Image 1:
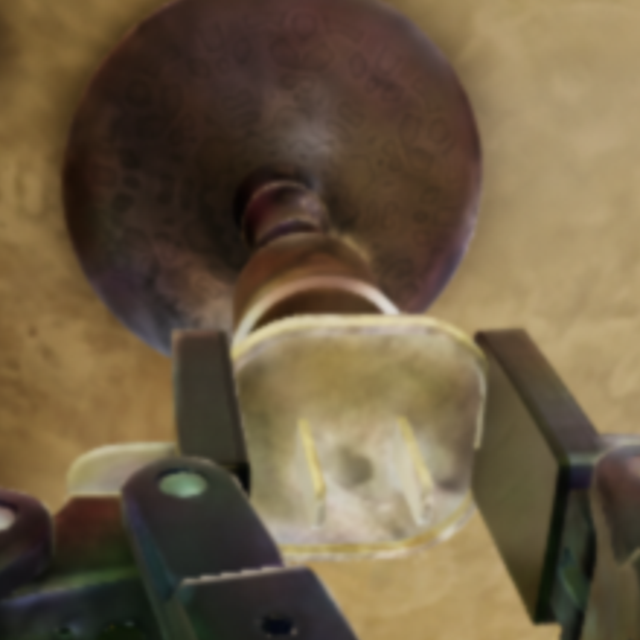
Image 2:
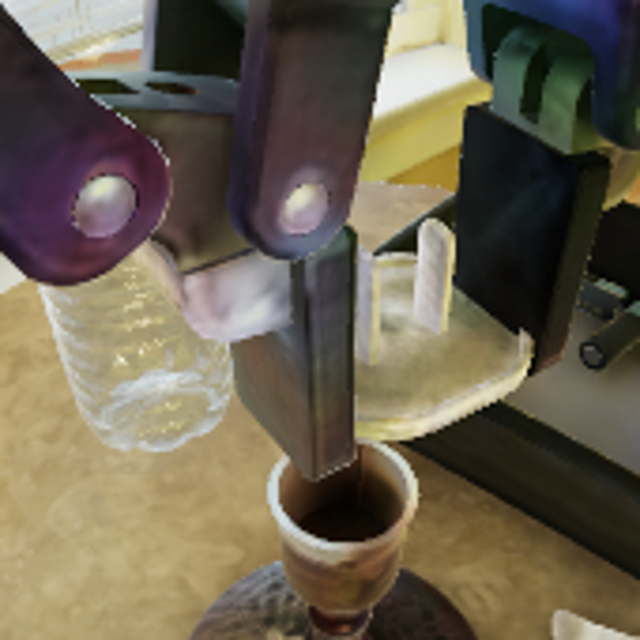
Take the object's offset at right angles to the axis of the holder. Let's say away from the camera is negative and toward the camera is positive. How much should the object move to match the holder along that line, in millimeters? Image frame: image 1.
-9.5 mm

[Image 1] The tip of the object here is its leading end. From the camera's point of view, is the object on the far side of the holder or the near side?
The near side

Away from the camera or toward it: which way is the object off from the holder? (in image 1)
toward
